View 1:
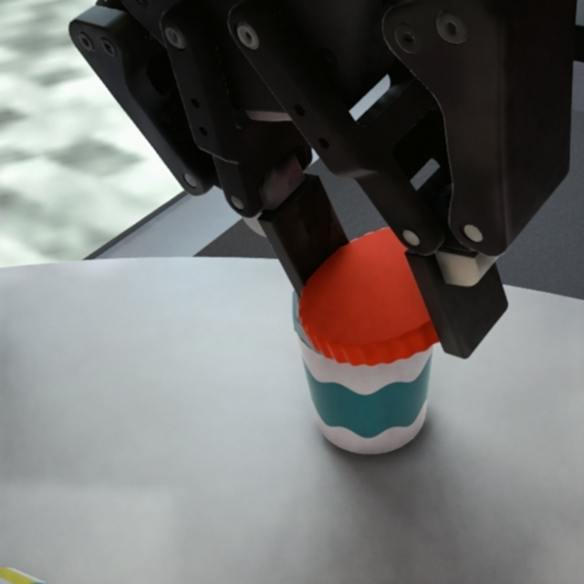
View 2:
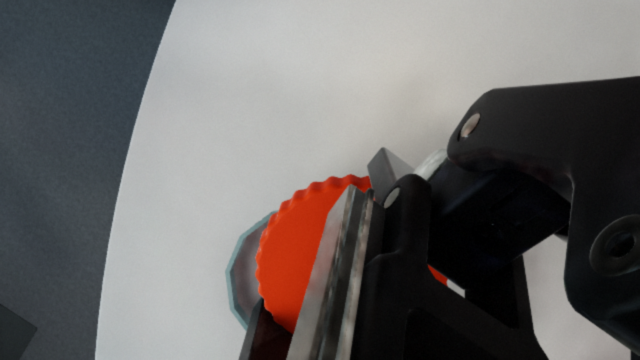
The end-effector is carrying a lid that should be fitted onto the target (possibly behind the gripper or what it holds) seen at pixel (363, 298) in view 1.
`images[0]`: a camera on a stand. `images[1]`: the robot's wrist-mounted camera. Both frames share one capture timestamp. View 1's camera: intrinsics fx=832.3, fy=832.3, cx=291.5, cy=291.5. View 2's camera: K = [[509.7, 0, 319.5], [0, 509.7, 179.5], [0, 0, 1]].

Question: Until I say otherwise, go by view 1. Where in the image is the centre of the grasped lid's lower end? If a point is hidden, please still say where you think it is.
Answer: x=390, y=300
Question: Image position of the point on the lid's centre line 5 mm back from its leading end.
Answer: x=385, y=288
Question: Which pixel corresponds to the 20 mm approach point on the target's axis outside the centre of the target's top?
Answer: x=360, y=246
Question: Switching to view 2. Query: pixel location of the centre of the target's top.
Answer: x=299, y=282
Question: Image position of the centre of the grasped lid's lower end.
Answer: x=351, y=261
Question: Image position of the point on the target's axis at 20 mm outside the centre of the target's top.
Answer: x=292, y=301
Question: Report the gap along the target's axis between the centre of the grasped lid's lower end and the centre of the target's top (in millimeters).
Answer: 12.3 mm
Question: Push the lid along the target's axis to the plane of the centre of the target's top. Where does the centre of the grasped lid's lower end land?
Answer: x=351, y=253
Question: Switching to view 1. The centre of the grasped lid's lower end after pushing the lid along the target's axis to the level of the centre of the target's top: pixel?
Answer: x=391, y=332
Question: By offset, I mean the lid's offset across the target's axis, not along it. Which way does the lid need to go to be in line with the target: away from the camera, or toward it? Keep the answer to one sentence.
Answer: It needs to go away from the camera.
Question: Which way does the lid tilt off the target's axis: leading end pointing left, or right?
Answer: Right
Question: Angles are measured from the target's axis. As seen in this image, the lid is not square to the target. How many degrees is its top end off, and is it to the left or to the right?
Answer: 16.7 degrees, to the left
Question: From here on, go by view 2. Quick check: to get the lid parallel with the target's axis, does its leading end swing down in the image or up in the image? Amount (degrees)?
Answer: Down, 16.7 deg
